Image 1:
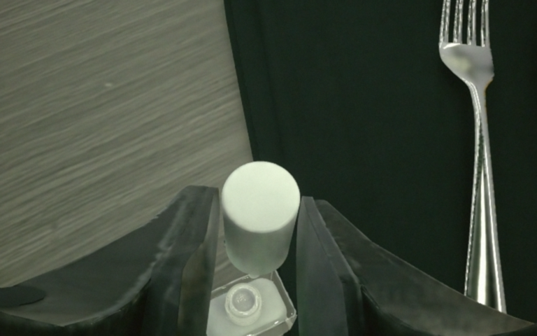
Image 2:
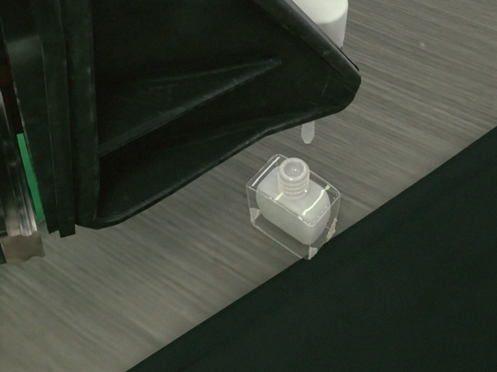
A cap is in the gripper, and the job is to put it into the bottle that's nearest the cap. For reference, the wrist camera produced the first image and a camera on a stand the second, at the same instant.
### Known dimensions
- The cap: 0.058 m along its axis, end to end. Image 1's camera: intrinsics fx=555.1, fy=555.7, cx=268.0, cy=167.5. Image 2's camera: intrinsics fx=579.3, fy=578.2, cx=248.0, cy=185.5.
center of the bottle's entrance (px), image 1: (243, 299)
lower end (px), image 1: (255, 274)
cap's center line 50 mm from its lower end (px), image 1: (259, 209)
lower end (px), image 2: (307, 141)
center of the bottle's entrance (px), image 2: (293, 168)
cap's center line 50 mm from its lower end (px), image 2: (315, 24)
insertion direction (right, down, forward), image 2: [0.05, 0.56, 0.83]
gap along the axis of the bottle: 18.3 mm
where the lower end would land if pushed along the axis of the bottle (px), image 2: (305, 172)
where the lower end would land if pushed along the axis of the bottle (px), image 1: (254, 290)
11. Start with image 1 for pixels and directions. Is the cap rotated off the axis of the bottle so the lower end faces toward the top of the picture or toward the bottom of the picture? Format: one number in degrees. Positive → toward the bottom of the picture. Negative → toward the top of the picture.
0
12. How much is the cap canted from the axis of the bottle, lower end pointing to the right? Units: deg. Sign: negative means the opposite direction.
-1
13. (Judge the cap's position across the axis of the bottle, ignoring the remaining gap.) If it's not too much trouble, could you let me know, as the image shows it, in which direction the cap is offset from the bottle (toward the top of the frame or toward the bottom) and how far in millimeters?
Toward the top of the frame, 3.1 mm
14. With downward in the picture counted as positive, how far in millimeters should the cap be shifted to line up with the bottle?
+3.1 mm
